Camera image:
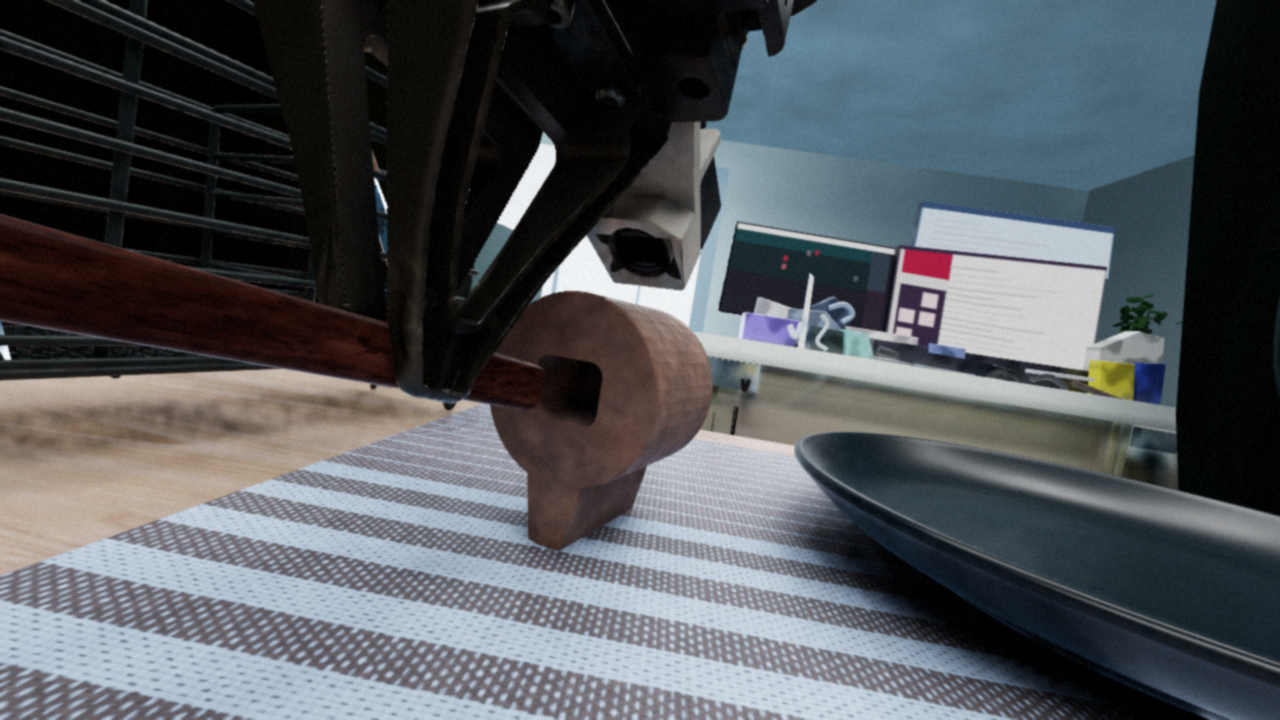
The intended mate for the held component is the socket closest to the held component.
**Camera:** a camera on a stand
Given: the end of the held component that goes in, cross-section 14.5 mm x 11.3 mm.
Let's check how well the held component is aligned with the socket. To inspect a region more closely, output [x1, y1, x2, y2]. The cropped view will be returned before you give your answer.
[330, 180, 740, 590]
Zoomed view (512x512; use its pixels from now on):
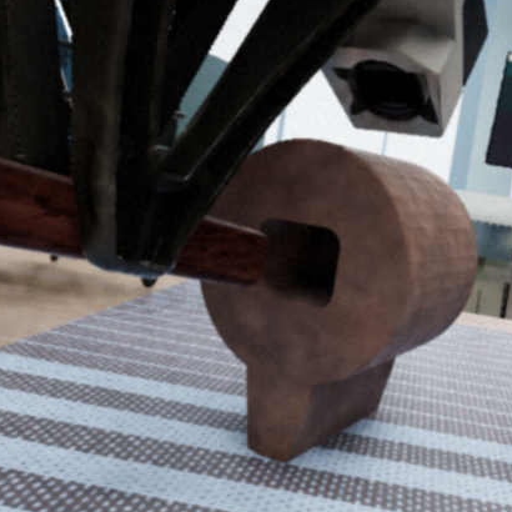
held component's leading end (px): (240,256)
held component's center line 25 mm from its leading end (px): (150,236)
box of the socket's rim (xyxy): [249, 214, 342, 312]
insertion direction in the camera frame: [0.42, 0.01, 0.91]
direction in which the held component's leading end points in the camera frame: [0.38, 0.17, 0.91]
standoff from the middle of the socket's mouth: 10.5 mm
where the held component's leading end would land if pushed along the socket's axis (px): (270,254)
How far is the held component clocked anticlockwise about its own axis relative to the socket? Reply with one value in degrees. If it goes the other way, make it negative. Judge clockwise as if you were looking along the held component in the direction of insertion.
1
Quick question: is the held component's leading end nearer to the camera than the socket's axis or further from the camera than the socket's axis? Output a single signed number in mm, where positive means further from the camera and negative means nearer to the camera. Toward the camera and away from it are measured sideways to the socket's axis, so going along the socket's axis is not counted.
5.8
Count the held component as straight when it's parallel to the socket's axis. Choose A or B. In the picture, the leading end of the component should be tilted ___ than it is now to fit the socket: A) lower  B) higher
B
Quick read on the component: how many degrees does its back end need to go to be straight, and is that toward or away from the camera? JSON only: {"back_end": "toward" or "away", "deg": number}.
{"back_end": "away", "deg": 3}
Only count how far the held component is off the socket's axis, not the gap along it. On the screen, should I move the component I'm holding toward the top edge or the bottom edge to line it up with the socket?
bottom
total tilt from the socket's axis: 10°
